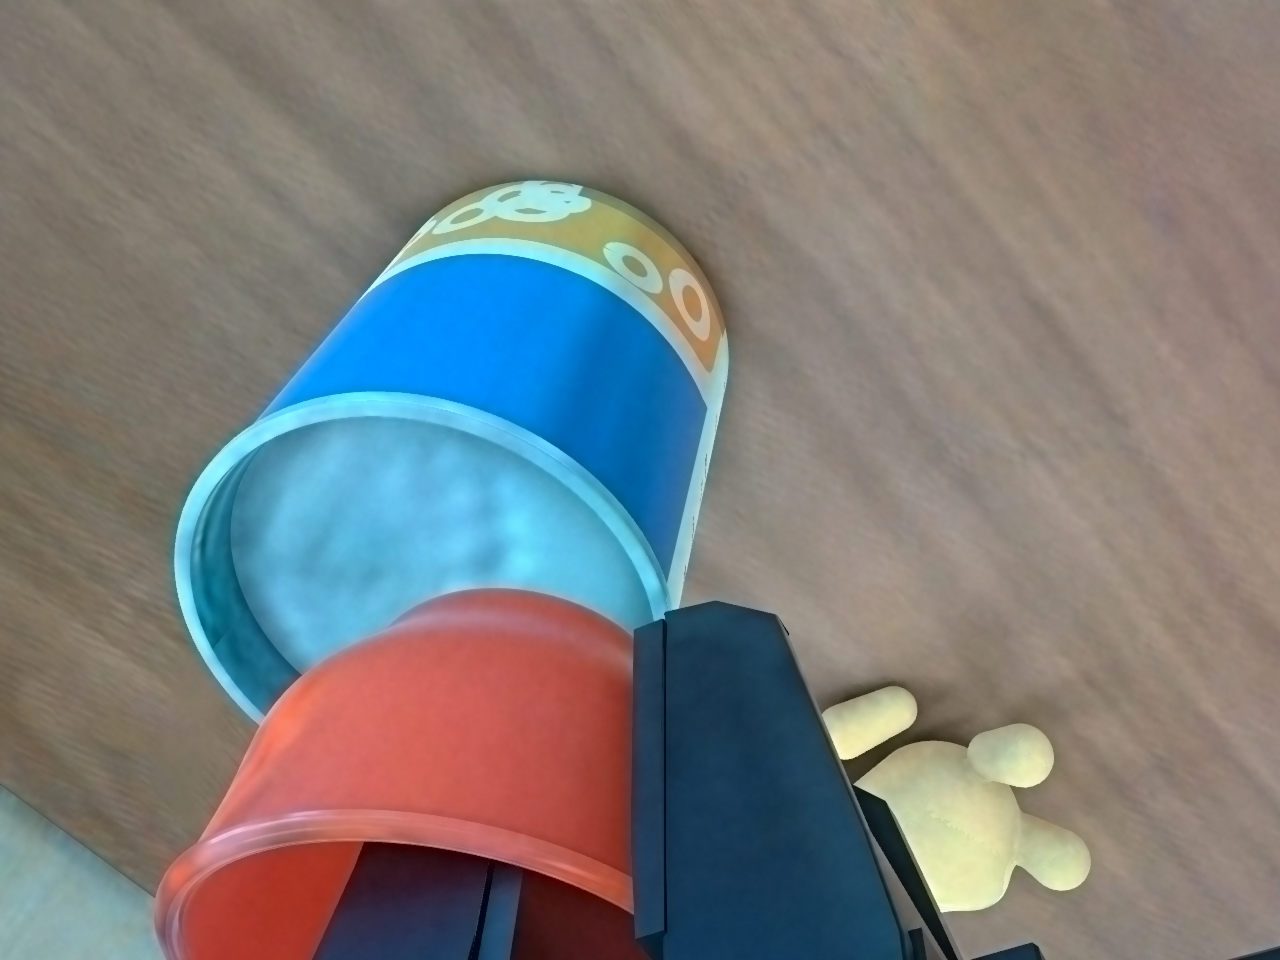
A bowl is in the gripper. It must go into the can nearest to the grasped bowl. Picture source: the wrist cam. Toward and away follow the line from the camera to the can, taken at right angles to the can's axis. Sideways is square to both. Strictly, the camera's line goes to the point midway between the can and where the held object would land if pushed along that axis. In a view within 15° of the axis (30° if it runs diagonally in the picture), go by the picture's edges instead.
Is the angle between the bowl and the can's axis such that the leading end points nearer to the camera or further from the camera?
nearer
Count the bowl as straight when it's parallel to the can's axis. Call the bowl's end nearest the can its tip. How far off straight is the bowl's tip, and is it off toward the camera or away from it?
8°, toward the camera
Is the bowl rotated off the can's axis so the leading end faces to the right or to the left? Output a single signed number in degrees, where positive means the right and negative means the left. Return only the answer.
-5
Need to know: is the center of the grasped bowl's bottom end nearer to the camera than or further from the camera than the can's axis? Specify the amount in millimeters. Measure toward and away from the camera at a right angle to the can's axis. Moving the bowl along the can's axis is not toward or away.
nearer, 24.1 mm
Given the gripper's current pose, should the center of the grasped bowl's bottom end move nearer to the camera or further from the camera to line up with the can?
further
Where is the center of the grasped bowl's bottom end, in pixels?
(527, 678)
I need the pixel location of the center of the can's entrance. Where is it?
(419, 627)
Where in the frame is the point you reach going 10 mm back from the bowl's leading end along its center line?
(505, 764)
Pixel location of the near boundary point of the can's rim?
(491, 442)
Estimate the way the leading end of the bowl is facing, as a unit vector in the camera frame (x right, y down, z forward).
[0.13, -0.66, 0.74]
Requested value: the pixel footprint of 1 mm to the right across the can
8.1
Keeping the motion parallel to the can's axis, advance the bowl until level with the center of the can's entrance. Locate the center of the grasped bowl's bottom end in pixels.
(580, 526)
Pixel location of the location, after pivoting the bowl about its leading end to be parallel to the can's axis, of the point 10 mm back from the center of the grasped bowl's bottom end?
(501, 752)
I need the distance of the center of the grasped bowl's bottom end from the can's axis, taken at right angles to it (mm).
27.3 mm
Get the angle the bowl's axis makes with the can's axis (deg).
10 degrees
